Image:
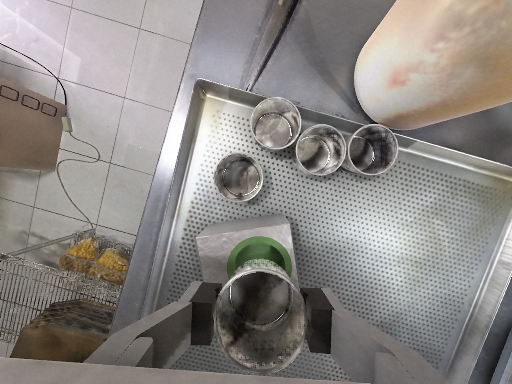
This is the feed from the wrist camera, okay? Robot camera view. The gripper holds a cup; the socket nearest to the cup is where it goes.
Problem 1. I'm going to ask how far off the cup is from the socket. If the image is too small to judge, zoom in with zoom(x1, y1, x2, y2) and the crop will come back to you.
zoom(170, 200, 330, 360)
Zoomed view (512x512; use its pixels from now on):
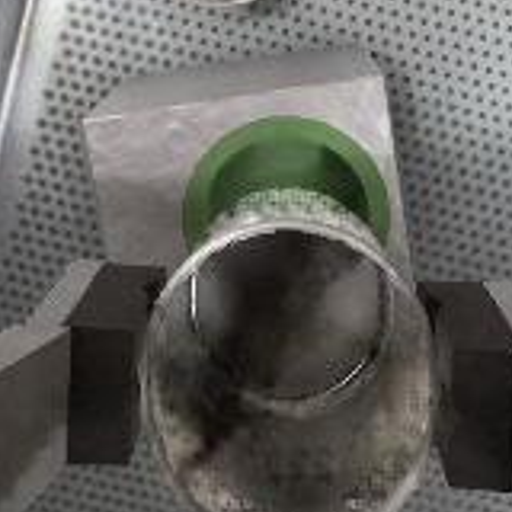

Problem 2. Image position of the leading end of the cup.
(287, 293)

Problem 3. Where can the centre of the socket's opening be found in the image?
(286, 217)

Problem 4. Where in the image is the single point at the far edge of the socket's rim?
(289, 296)

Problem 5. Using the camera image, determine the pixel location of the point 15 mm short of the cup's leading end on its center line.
(288, 343)

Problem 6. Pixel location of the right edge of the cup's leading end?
(391, 289)

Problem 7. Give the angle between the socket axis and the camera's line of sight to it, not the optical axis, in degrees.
31 degrees

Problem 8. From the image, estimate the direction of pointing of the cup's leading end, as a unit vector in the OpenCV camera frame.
[0.02, 0.14, 0.99]

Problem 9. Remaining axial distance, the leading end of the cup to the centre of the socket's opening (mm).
28.7 mm

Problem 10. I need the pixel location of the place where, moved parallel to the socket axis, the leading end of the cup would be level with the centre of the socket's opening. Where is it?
(284, 208)

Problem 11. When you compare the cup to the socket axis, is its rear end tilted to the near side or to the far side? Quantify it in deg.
Near side, 12 degrees

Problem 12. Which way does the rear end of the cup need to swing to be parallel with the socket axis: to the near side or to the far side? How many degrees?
Far side, 12 degrees

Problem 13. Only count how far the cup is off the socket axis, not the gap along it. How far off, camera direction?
2.4 mm too close to the camera.

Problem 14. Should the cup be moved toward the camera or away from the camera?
away from the camera
